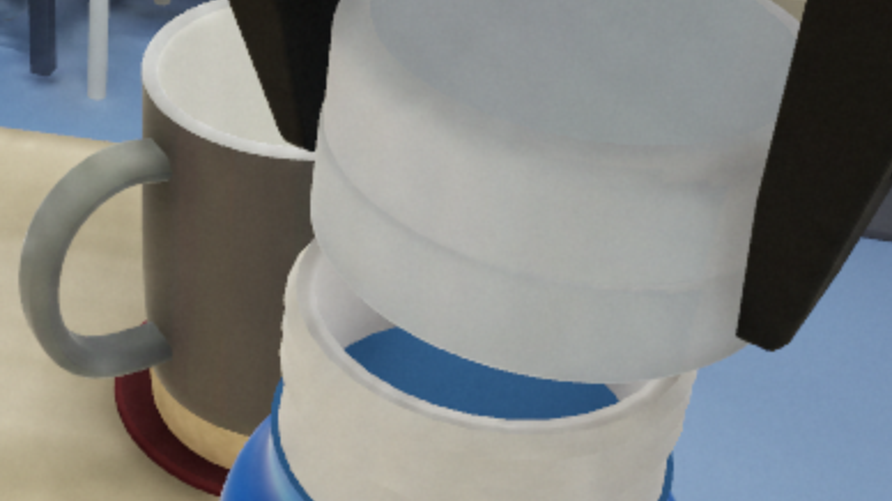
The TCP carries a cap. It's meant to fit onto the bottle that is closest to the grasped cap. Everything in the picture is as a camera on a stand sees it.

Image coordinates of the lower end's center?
(543, 231)
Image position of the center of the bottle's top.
(492, 297)
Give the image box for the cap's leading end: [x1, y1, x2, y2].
[309, 110, 783, 387]
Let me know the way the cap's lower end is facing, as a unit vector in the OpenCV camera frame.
[-0.08, 0.84, 0.54]
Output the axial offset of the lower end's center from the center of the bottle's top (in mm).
2.7 mm
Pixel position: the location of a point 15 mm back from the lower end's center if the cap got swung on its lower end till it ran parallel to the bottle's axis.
(571, 83)
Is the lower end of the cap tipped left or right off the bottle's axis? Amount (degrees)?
left, 1.0°
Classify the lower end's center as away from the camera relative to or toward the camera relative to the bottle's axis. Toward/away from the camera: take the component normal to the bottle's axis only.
away
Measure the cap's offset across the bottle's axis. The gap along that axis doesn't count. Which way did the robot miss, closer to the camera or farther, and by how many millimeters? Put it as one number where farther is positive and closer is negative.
+7.1 mm
